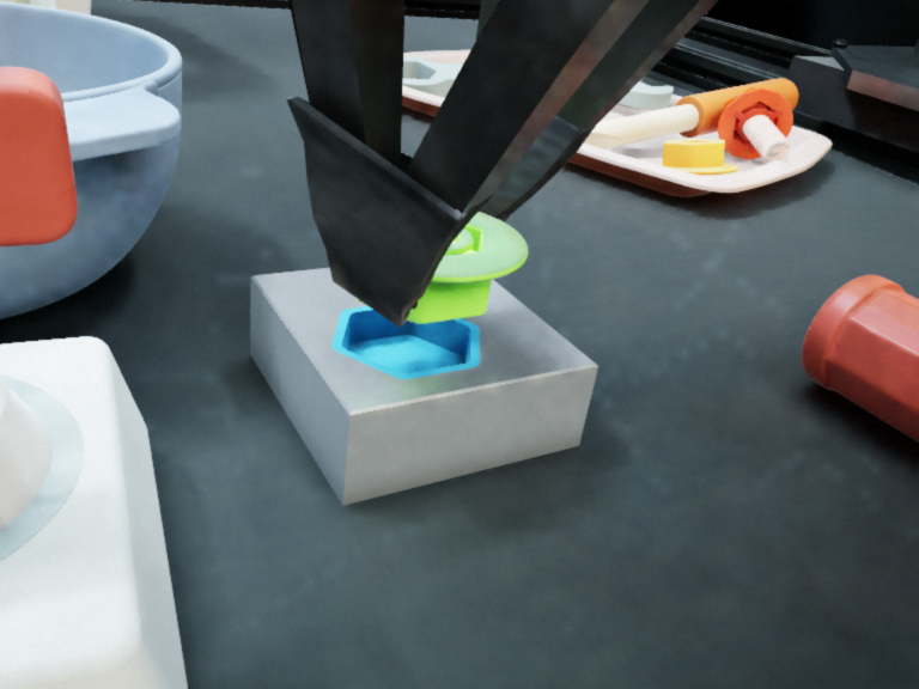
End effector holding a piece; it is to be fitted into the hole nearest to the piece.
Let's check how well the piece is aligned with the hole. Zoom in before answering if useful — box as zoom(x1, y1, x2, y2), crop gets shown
zoom(250, 190, 540, 480)
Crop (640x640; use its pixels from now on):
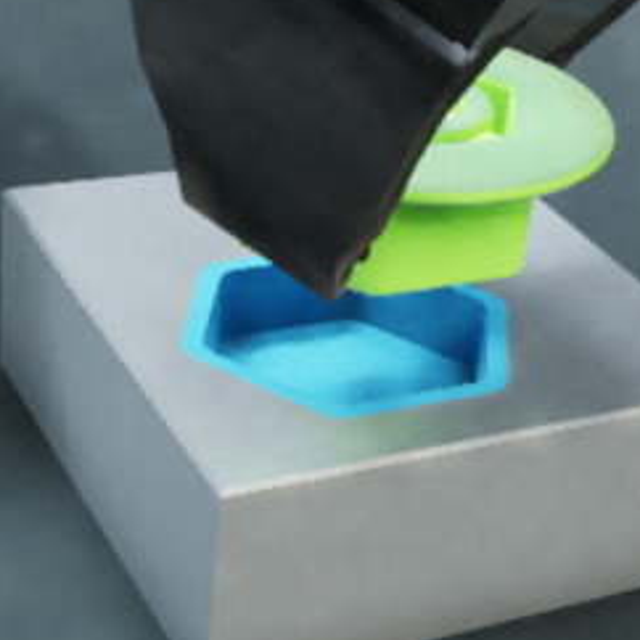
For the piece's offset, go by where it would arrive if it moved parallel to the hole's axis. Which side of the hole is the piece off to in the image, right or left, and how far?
Right, 2 mm
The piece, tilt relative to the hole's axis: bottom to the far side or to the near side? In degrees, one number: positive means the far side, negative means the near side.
-1
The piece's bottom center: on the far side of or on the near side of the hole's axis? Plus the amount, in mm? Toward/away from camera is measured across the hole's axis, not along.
Near side, 3 mm
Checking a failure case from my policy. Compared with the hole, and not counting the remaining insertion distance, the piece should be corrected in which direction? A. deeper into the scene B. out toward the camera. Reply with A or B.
A
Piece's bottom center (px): (380, 226)
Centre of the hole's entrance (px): (350, 323)
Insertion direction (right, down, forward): [-0.13, 0.87, 0.48]
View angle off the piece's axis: 65 degrees
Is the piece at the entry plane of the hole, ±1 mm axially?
No
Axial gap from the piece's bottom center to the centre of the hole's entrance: 11 mm
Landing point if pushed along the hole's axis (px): (367, 341)
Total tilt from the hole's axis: 1 degree
